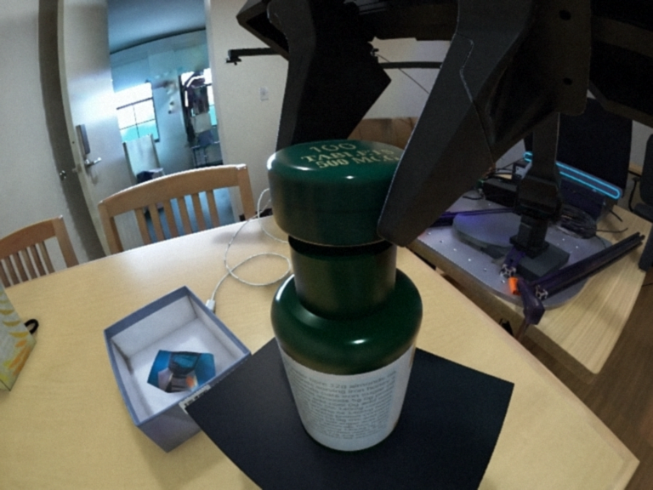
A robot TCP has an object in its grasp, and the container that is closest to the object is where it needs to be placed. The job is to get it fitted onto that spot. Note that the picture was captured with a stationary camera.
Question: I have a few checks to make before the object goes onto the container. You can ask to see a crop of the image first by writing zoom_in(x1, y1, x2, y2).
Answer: zoom_in(230, 110, 440, 320)
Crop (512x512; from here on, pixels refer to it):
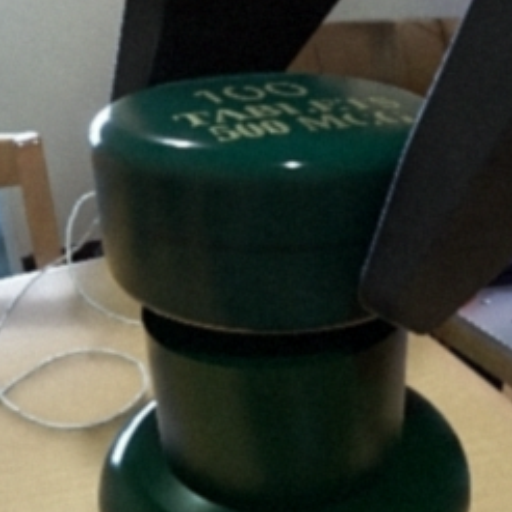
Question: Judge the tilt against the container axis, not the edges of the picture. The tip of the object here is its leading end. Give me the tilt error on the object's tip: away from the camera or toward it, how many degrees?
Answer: Away from the camera, 2.7°
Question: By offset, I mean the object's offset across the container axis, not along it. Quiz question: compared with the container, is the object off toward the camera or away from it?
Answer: Away from it
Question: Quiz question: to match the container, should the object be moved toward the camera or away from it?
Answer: Toward it
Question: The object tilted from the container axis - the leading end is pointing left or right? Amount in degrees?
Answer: 2.9° left
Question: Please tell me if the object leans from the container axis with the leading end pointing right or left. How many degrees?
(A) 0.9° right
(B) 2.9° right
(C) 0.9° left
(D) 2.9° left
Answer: D
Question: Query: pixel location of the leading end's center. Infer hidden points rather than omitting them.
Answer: (272, 248)
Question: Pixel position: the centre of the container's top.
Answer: (274, 298)
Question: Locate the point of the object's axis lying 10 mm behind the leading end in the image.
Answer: (272, 169)
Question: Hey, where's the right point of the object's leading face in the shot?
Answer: (434, 248)
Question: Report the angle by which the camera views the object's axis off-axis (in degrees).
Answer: 65.1
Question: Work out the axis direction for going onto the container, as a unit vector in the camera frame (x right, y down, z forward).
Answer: [0.07, 0.87, 0.48]
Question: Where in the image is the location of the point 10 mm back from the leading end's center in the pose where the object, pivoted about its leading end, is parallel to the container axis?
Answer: (267, 168)
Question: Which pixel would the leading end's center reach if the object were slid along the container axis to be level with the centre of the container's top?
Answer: (274, 280)
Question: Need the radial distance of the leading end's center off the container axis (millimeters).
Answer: 4.8
